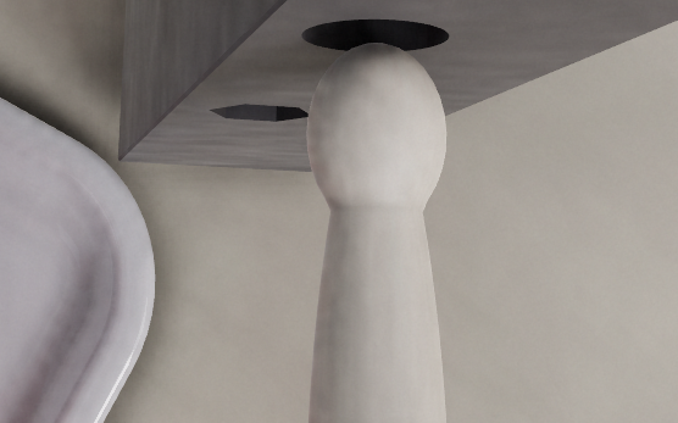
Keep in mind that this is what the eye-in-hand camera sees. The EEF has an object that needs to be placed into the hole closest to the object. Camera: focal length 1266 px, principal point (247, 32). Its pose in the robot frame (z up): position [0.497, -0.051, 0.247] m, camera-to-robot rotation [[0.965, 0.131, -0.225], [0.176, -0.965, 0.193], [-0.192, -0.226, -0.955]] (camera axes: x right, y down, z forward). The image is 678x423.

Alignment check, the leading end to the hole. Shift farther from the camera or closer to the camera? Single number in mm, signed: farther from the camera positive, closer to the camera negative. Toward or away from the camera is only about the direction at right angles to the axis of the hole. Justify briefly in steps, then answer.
Leading end at (375, 44), hole at (375, 36)
Gap along the axis ≈ 0.1 mm
Pushed straight in, it lands at (375, 42)
Its miss has a component of 6.2 px farther from the camera
Scale that way ≈ 2.09 px/mm
Offset = 6.2 / 2.09 = 3.0 mm
=> -3.0
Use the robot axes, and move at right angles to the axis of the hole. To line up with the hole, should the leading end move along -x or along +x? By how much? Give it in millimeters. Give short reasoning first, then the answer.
Move right ≈ -0.1 mm, along [0.98, 0.15, -0.10]
Move farther from the camera ≈ -3.0 mm, along [-0.09, -0.01, -1.00]
x: -0.1 × 0.98 + -3.0 × -0.09 = 0.2 mm
=> 0.2 mm +x
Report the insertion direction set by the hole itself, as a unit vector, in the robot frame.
[-0.15, 0.99, 0.00]
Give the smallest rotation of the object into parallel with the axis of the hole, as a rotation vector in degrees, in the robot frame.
[0, 0, 0]
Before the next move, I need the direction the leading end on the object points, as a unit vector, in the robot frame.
[-0.16, 0.99, -0.01]
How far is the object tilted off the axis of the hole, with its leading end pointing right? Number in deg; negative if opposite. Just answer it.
0
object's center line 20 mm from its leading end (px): (376, 232)
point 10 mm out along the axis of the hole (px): (374, 131)
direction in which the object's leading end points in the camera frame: [0.02, -0.97, 0.23]
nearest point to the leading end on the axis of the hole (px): (374, 37)
